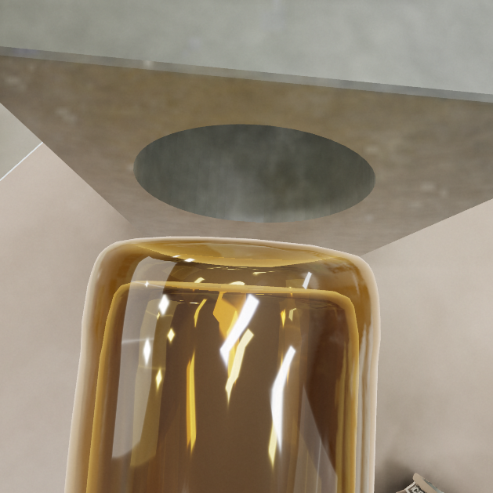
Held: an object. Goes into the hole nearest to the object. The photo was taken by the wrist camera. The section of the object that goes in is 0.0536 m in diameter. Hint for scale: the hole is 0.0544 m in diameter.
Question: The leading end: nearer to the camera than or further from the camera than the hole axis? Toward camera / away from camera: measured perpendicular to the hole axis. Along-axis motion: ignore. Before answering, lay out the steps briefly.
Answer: Leading end at [237, 251], hole at [252, 190]
Gap along the axis ≈ 16.8 mm
Pushed straight in, it lands at [242, 173]
Its miss has a component of 16.4 px nearer to the camera
Scale that way ≈ 1.77 px/mm
Offset = 16.4 / 1.77 = 9.3 mm
Answer: nearer
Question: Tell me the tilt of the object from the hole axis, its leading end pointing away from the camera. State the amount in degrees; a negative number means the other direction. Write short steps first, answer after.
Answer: If it were straight, the object would be seen about 79° from end-on
It's seen about 85° from end-on
Its back end leans 85 - 79 = 6° further from the camera, so its leading end points nearer to the camera
Answer: -6
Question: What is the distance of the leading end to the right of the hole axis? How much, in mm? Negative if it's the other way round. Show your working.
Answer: Leading end at [237, 251], hole at [252, 190]
Gap along the axis ≈ 16.8 mm
Pushed straight in, it lands at [242, 173]
Its miss has a component of 10.7 px to the left
Scale that way ≈ 4.44 px/mm
Offset = 10.7 / 4.44 = 2.4 mm
Answer: -2.4
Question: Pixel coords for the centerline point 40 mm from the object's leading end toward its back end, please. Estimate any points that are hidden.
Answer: [224, 460]
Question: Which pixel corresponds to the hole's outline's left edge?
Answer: [137, 182]
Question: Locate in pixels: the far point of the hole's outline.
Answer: [249, 222]
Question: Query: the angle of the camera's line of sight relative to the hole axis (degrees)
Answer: 68°
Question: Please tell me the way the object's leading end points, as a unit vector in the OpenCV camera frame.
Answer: [0.06, -0.99, 0.09]
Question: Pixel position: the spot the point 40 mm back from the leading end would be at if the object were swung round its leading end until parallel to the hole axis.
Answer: [223, 471]
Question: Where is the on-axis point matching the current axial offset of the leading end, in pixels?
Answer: [248, 259]
